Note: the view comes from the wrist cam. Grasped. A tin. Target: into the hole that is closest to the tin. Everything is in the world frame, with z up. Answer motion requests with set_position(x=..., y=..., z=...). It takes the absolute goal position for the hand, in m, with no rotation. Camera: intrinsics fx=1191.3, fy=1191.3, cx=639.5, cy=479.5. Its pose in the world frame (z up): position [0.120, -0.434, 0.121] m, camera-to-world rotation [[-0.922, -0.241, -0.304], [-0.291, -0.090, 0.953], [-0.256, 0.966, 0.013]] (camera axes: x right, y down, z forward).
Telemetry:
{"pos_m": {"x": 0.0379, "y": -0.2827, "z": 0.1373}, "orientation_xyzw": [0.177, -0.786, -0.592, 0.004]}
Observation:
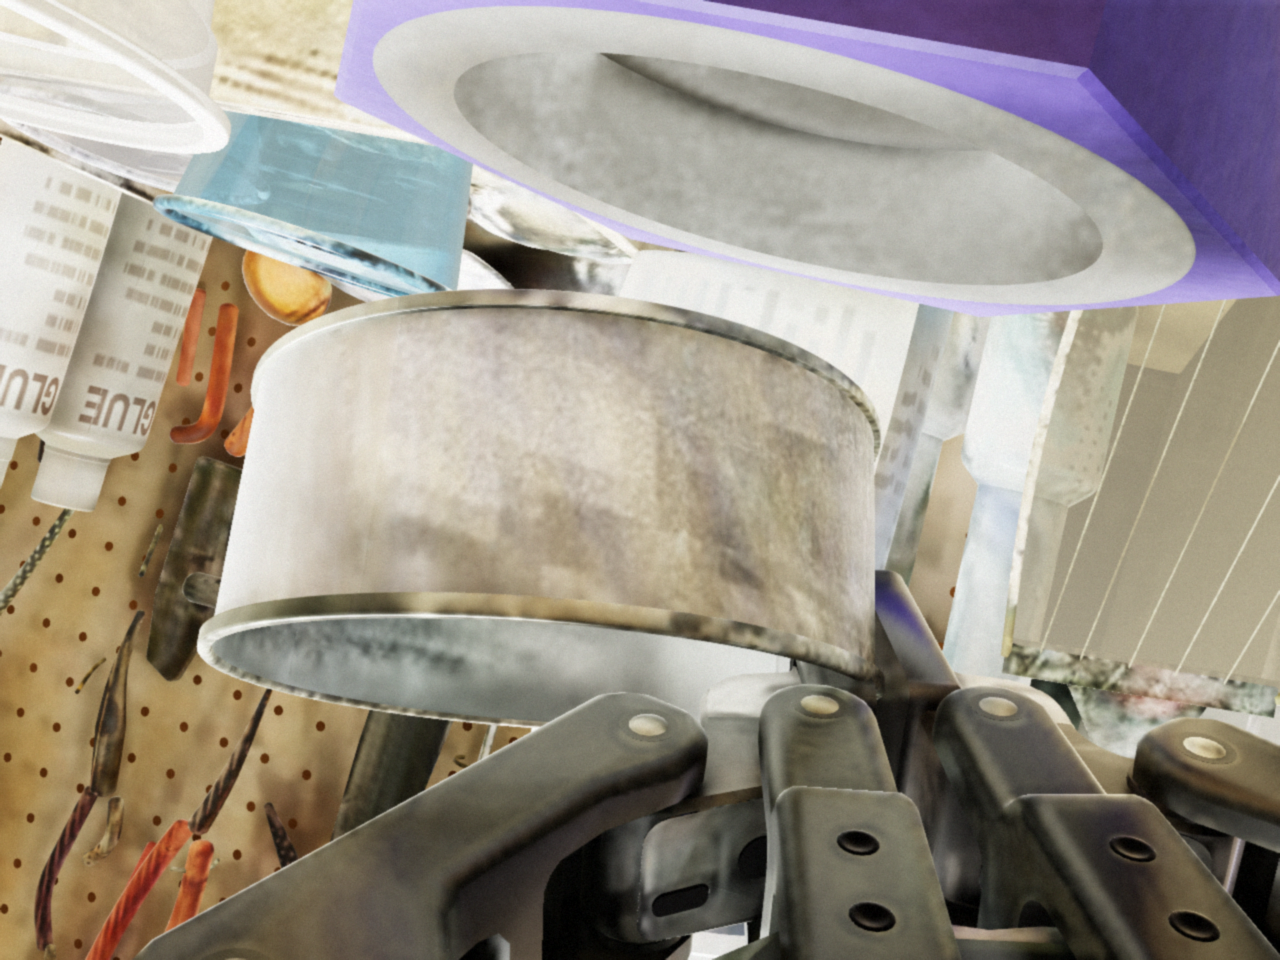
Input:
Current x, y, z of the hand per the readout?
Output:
{"x": 0.0379, "y": -0.2827, "z": 0.1373}
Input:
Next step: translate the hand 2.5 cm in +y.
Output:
set_position(x=0.0379, y=-0.2577, z=0.1373)
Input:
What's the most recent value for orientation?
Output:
[0.177, -0.786, -0.592, 0.004]
